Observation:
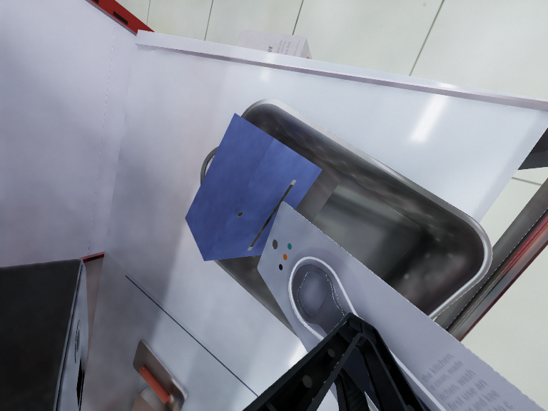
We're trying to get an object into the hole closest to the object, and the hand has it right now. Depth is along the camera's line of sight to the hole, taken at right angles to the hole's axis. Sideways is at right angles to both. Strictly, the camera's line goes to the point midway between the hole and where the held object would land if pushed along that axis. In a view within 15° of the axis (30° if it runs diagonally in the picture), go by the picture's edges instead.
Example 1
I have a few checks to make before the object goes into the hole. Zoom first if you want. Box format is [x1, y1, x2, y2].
[210, 180, 410, 380]
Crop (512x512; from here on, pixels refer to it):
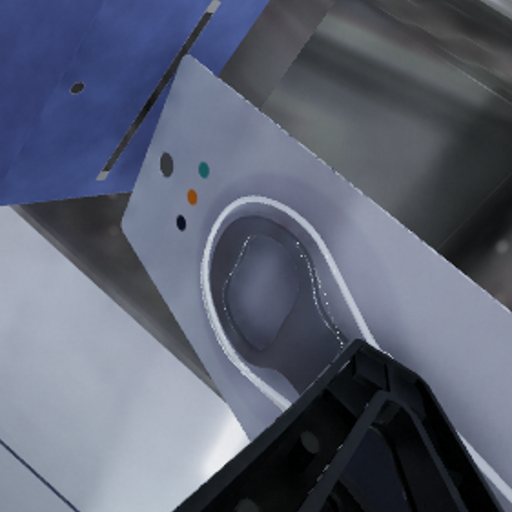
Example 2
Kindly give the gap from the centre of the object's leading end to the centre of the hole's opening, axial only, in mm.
15.6
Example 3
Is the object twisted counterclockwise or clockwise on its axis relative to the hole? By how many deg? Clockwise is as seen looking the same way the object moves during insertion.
10 degrees counterclockwise
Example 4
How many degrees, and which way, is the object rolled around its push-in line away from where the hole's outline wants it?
10° counterclockwise.
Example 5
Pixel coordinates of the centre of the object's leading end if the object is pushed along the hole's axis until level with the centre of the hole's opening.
[126, 115]
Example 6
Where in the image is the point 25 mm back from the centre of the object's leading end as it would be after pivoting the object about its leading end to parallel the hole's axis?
[194, 200]
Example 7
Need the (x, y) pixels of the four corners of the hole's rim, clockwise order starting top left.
[205, 10], [213, 13], [109, 171], [101, 171]
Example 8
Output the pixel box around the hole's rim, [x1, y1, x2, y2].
[101, 10, 213, 171]
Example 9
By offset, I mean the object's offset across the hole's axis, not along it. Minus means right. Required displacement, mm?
-12.0 mm
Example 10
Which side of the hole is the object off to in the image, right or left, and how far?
Left, 12.0 mm
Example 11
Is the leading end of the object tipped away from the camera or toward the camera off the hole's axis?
away
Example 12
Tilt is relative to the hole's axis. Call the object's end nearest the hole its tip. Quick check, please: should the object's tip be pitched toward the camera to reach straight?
Yes
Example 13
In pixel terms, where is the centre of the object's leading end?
[150, 145]
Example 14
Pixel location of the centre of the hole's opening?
[154, 97]
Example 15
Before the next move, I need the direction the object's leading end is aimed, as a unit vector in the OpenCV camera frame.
[-0.50, -0.45, 0.74]
